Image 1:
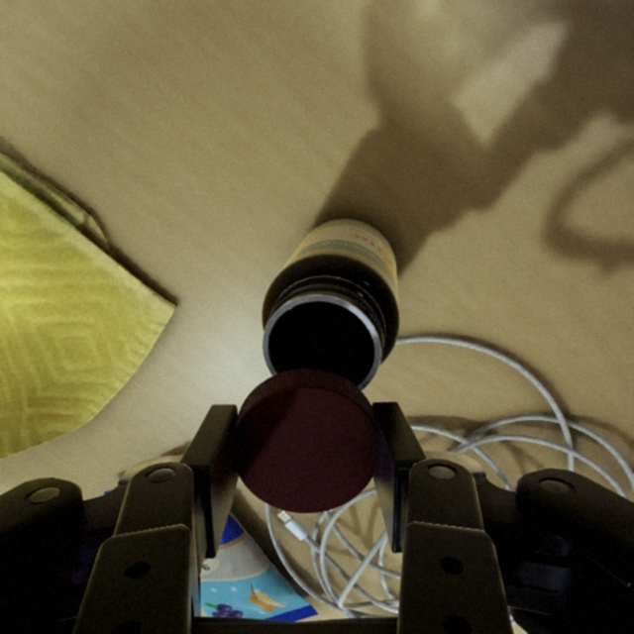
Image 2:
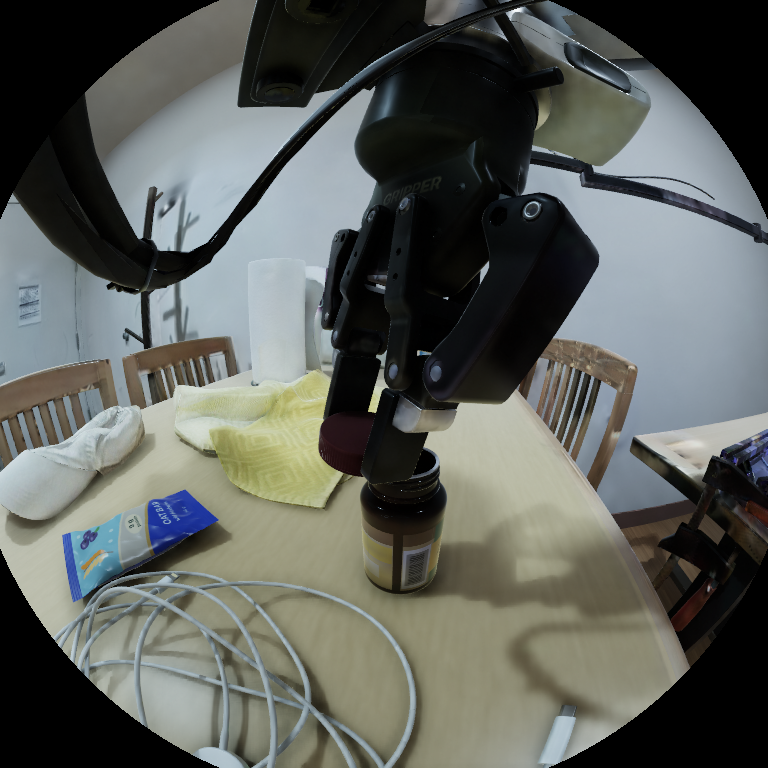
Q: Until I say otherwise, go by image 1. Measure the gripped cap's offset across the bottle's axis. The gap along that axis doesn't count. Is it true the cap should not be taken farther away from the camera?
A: Yes
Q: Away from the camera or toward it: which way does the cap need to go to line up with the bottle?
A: toward
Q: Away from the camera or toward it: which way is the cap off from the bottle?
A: away
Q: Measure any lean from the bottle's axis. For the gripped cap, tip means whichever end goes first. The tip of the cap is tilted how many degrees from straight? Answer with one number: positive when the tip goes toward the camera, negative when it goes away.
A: -6°
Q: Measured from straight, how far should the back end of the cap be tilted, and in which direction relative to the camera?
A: 6°, away from the camera
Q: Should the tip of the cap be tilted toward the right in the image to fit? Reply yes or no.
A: yes
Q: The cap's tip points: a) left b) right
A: a
